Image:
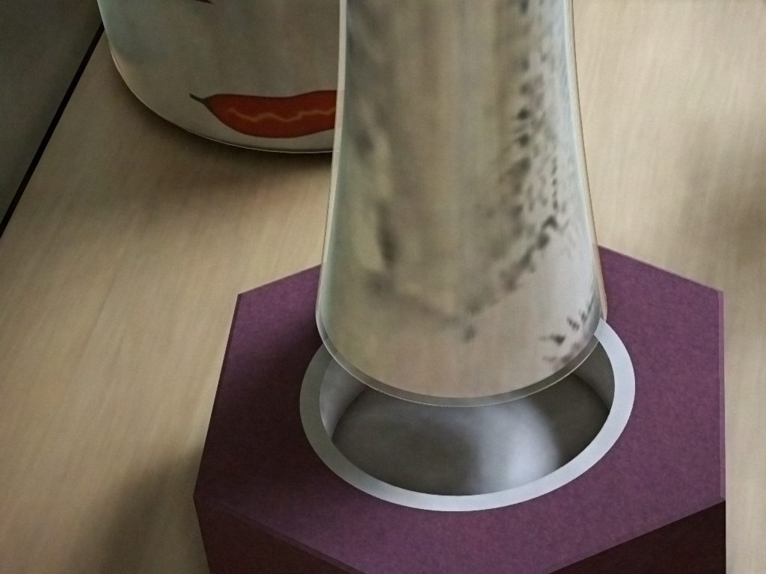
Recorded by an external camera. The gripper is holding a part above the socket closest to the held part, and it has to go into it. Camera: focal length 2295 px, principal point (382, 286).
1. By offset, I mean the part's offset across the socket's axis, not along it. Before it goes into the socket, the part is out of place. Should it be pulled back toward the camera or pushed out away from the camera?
Pulled back
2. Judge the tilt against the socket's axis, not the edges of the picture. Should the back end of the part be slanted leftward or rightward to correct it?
It should be slanted leftward.
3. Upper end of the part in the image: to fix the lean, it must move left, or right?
left
